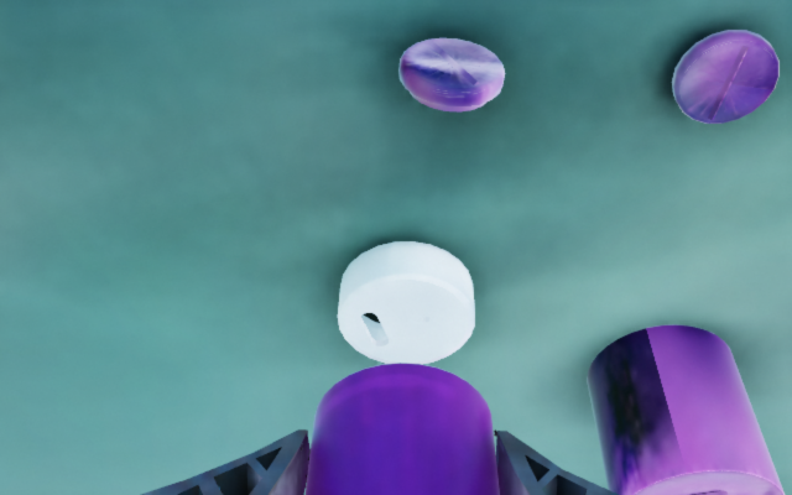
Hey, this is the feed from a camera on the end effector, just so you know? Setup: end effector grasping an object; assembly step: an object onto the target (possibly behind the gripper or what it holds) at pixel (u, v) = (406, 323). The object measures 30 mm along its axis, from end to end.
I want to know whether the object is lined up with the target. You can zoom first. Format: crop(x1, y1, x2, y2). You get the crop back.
crop(170, 135, 530, 495)
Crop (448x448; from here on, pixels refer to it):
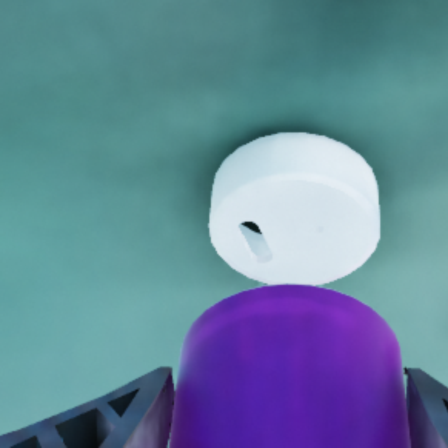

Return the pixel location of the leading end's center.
[290, 360]

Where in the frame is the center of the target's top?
[294, 234]

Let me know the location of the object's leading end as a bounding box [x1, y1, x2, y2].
[180, 282, 400, 427]

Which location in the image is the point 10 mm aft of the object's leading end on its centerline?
[290, 427]

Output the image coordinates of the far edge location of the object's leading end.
[290, 428]

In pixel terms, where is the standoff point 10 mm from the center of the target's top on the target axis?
[294, 293]

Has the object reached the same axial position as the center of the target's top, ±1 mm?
No

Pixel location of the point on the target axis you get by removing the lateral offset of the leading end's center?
[294, 340]

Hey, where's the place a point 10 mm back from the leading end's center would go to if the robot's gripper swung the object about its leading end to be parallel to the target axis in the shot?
[289, 432]

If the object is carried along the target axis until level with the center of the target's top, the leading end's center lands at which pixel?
[291, 254]

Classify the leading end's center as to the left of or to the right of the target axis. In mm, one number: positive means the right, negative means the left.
0

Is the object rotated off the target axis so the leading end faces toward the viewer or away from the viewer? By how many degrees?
Away, 5°

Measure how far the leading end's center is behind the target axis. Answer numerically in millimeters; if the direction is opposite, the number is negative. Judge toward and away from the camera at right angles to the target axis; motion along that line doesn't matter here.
4

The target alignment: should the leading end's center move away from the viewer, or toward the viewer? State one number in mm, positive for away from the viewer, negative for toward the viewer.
-4

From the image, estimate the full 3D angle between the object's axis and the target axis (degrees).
5°
